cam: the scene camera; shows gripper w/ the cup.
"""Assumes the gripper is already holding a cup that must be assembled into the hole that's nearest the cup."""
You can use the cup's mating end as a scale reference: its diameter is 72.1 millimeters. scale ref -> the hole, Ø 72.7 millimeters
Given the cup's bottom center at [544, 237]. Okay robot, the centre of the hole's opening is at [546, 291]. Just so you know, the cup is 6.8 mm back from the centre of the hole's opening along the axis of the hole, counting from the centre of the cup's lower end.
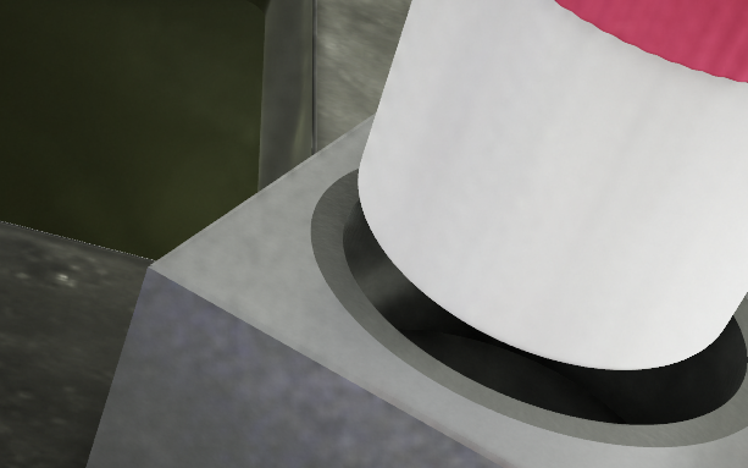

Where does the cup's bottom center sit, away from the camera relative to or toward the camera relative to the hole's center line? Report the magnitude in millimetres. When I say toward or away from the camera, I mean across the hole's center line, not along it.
Away, 5 mm
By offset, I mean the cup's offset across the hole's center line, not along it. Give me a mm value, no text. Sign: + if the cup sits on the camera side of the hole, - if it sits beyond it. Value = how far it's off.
-5
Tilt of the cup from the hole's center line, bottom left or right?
Left
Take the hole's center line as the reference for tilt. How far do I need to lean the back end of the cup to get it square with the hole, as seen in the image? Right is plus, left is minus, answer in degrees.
-2.5°
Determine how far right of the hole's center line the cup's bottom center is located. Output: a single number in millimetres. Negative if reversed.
-4
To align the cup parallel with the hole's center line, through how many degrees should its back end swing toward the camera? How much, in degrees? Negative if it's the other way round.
-5.4
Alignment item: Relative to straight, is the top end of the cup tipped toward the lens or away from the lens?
The top end is tipped 5.4° toward the lens.
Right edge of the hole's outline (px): [746, 372]
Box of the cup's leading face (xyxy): [356, 115, 729, 374]
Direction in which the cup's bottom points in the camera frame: [-0.31, 0.76, 0.57]
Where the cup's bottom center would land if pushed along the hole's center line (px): [531, 270]
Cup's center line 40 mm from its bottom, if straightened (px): [625, 36]
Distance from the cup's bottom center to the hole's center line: 6 mm
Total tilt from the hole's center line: 5.9°
